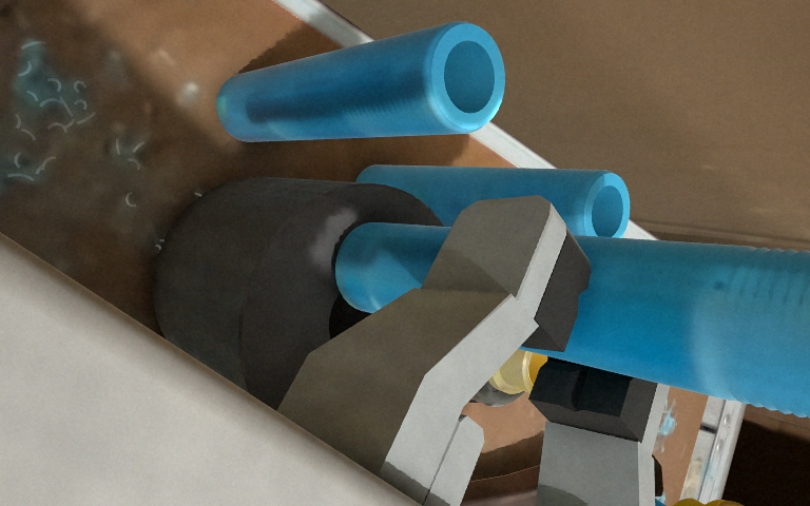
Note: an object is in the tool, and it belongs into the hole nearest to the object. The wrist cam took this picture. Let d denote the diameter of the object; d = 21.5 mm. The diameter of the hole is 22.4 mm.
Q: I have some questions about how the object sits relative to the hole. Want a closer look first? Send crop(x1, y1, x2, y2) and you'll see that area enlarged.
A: crop(130, 0, 600, 470)
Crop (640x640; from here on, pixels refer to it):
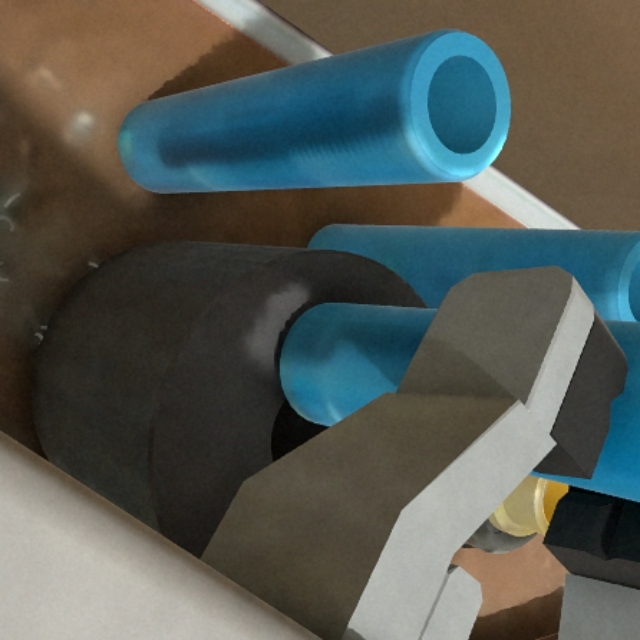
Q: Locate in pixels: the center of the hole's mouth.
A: (323, 434)
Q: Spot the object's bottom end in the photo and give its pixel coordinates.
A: (328, 363)
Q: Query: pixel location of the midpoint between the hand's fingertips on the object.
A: (611, 385)
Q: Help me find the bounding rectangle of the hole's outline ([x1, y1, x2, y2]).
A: [271, 374, 371, 494]
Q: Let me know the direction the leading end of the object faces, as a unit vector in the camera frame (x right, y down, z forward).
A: [-0.65, -0.08, 0.75]
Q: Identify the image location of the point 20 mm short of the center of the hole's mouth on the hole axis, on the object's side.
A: (393, 459)
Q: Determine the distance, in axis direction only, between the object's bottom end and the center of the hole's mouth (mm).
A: 2.8
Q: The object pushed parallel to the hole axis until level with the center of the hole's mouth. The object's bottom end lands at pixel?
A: (319, 361)
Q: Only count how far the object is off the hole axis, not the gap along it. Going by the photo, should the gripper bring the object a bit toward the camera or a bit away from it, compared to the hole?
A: A bit away from the camera, 5.7 mm.
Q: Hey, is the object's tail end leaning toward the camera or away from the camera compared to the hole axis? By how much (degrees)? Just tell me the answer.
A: 1° away
